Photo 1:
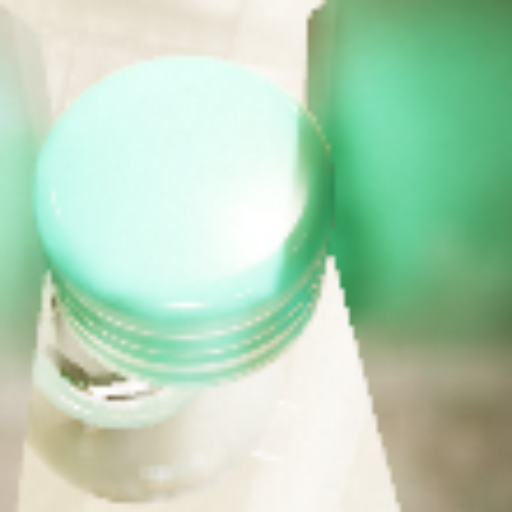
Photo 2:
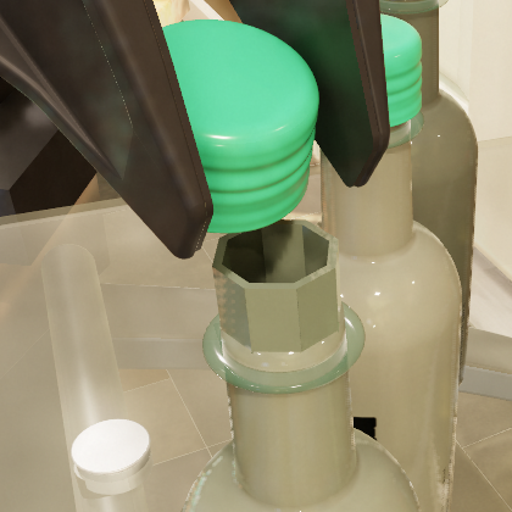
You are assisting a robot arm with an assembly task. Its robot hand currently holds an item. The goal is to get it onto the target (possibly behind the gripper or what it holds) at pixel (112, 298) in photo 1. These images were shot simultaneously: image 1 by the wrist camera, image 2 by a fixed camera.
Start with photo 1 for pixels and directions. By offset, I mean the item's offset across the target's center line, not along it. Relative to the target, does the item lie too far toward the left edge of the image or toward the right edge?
It lies too far toward the right edge.

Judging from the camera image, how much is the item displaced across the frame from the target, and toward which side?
8.4 mm toward the right

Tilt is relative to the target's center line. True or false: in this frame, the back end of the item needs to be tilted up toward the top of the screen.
False

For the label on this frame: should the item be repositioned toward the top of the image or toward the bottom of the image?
Bottom

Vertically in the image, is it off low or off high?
High
